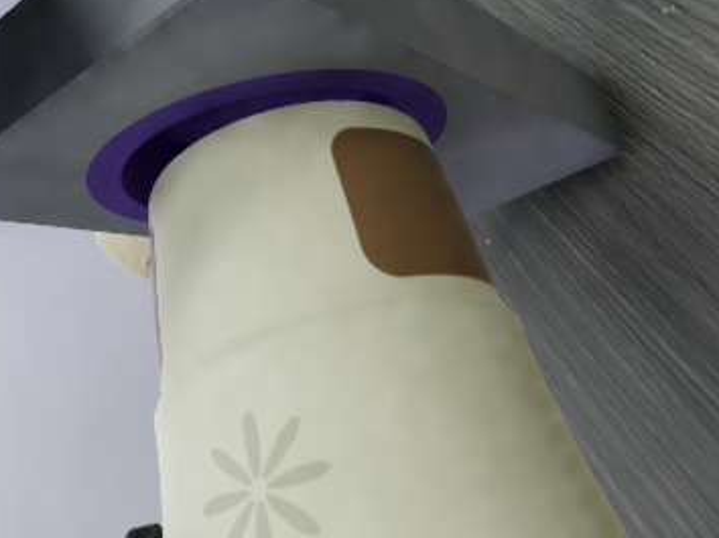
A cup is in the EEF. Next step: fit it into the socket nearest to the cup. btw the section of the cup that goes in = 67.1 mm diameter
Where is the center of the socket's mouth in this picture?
(272, 160)

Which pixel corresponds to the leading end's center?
(292, 176)

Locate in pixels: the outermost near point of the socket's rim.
(256, 95)

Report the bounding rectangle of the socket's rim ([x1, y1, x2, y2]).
[121, 87, 415, 215]

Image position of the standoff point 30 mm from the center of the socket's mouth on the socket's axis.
(297, 284)

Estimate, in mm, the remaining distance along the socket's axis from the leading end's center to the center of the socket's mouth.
8 mm

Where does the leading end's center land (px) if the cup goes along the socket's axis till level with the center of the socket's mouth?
(285, 146)

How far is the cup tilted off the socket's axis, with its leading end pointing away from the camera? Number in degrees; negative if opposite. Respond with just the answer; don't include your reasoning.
7.7

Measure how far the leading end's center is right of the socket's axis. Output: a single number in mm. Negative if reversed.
4

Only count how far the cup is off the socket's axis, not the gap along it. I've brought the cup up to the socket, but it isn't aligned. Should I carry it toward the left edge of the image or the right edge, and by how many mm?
The left edge, 4 mm

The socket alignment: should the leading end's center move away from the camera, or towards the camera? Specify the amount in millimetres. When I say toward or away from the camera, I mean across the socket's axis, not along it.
Away, 7 mm

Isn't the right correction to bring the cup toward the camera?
No

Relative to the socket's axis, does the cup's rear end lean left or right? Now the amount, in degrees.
Right, 1.1°
